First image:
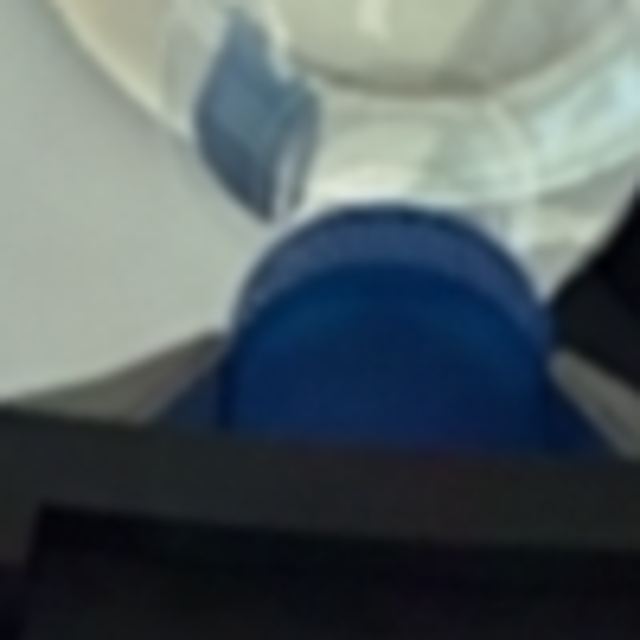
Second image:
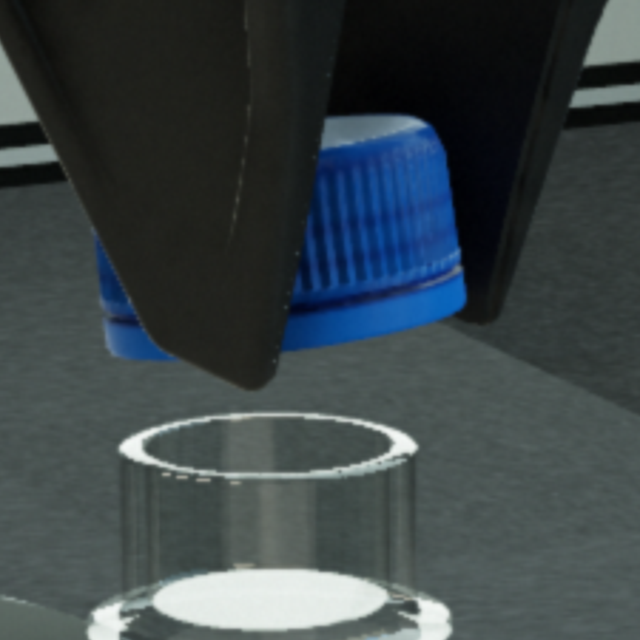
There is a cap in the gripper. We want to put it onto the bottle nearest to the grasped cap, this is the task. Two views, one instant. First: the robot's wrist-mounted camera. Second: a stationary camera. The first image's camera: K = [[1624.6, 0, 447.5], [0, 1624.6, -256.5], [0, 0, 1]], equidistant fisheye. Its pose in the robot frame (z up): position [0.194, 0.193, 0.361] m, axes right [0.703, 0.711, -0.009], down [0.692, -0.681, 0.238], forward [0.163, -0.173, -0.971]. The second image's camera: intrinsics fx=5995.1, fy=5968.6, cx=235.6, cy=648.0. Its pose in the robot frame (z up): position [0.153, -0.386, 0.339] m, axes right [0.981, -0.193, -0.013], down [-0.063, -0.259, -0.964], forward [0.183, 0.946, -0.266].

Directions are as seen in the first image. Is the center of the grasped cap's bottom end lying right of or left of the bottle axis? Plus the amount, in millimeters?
0.1 mm right
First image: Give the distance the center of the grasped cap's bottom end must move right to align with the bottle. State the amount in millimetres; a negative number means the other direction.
-0.1
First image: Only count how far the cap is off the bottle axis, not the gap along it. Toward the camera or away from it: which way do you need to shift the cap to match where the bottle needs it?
Toward
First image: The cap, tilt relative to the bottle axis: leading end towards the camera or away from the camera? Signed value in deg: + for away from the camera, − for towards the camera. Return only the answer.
8
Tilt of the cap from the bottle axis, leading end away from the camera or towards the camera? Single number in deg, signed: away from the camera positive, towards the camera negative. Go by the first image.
8
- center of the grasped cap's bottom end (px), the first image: (389, 345)
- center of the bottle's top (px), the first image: (393, 268)
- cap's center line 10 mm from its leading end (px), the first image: (385, 391)
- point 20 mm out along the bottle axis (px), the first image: (385, 379)
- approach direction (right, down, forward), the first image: [0.01, -0.24, 0.97]
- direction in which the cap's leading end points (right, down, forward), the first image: [0.01, -0.10, 1.00]
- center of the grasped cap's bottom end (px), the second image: (287, 326)
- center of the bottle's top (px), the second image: (267, 444)
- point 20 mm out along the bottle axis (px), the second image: (264, 224)
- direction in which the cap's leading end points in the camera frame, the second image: [0.13, 0.97, 0.19]
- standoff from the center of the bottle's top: 11.1 mm
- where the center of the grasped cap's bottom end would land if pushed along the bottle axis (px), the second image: (288, 447)
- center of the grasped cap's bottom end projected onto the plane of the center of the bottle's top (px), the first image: (394, 285)
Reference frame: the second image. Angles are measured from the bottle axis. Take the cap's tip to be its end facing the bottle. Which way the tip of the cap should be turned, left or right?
It should be turned to the left.
